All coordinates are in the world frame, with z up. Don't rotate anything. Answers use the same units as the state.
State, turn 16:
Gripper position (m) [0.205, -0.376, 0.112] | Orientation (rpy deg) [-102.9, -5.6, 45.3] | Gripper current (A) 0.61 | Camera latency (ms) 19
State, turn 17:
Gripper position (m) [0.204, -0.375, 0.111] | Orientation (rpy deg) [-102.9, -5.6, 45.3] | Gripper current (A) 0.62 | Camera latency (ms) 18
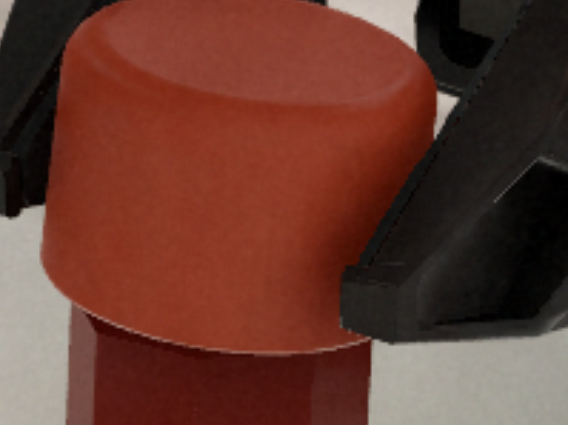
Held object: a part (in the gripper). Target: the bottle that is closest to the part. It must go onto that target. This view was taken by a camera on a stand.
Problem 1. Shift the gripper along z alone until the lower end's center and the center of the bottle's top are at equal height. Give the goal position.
[0.204, -0.375, 0.108]
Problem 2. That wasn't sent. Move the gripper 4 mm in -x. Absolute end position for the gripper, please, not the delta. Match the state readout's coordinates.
[0.200, -0.375, 0.111]
